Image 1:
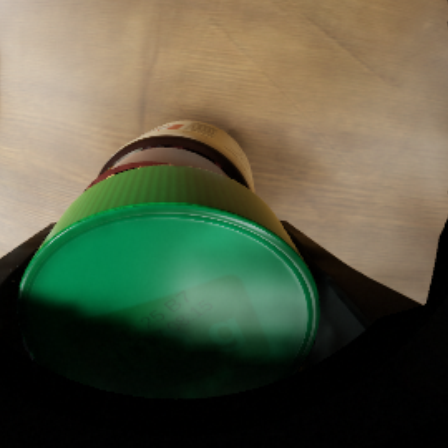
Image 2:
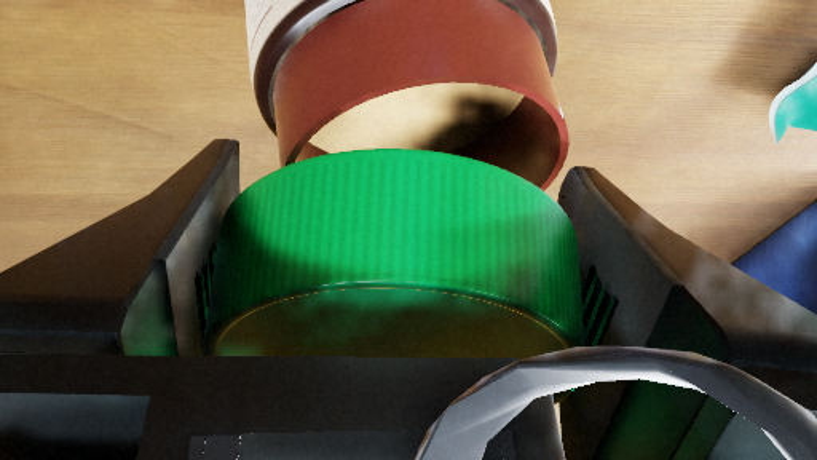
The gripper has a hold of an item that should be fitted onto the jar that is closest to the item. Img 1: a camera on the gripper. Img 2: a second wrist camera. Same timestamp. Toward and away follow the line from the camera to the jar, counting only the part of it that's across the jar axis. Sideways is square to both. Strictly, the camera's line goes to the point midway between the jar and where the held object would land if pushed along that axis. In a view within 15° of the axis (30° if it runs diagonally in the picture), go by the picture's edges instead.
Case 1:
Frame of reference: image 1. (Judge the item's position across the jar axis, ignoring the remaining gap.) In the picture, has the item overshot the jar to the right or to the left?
It has overshot to the right.
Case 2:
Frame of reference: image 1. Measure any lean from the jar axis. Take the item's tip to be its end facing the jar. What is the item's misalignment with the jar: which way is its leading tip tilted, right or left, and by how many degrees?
Left, 10 degrees
